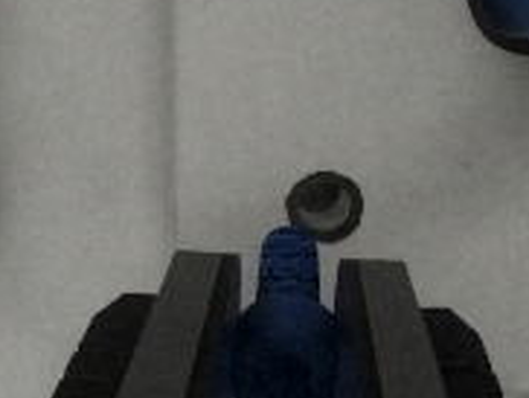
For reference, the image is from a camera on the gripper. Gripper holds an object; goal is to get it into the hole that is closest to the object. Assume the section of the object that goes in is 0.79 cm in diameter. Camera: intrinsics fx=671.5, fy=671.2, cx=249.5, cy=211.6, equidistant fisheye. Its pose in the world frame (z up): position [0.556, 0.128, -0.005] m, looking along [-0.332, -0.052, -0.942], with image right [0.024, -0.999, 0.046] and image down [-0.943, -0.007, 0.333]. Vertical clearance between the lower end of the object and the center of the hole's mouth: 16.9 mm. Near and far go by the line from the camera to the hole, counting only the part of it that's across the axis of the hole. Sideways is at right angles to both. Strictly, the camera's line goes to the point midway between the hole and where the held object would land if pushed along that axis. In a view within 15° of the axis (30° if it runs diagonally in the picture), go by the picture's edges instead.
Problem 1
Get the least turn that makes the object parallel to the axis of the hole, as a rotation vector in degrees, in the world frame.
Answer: [6, 7, 0]
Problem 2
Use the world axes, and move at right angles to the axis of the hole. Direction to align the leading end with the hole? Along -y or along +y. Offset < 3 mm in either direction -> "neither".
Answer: -y
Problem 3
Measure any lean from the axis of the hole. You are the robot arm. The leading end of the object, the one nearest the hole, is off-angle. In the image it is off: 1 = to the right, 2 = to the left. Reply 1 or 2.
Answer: 1
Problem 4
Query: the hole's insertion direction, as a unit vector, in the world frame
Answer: [0.00, 0.00, -1.00]
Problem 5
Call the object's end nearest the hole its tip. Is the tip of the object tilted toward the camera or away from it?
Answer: toward
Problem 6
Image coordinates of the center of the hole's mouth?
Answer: (325, 207)
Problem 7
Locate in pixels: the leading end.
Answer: (289, 250)
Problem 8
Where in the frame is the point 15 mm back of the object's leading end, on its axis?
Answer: (287, 312)
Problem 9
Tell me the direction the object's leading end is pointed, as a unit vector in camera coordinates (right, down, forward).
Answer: [0.07, -0.44, 0.90]
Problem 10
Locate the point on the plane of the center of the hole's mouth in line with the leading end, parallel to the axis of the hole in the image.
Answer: (279, 210)
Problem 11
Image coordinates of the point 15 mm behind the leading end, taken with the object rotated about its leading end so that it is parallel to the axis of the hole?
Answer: (302, 299)
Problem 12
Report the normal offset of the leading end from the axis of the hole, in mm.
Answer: 7.6
